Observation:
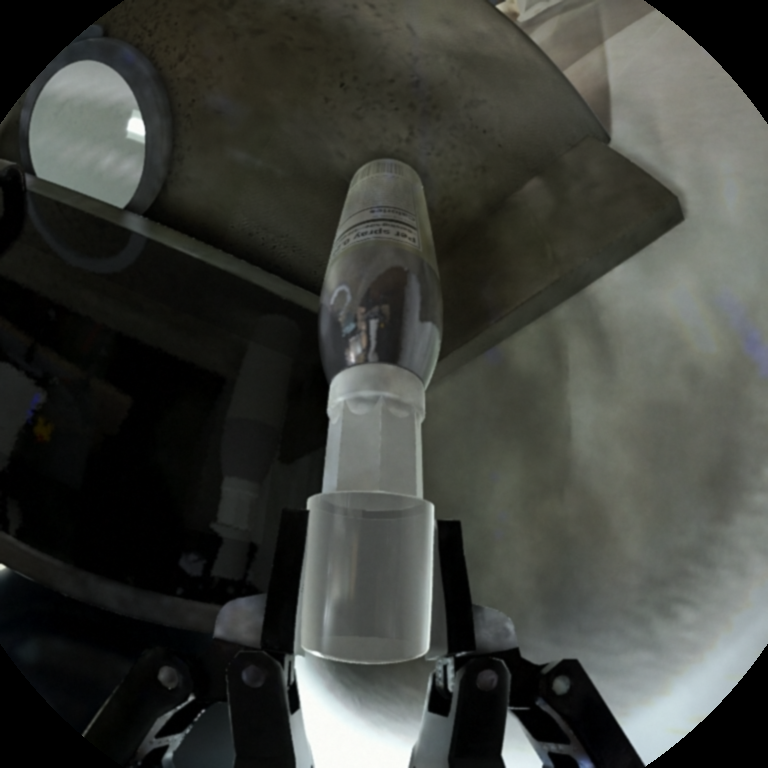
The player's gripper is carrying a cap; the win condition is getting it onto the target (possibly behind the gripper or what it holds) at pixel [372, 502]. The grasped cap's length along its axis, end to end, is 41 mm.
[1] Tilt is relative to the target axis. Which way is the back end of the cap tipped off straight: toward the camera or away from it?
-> The back end is tipped toward the camera.
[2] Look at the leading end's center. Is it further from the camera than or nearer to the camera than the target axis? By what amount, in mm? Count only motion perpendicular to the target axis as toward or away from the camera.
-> Nearer, 2.9 mm
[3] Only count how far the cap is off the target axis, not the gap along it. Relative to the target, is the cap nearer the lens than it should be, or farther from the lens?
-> Nearer
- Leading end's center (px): (370, 508)
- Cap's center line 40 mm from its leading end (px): (364, 646)
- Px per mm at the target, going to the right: 3.4
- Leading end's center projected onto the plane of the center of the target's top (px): (370, 500)
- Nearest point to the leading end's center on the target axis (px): (372, 509)
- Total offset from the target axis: 2.9 mm
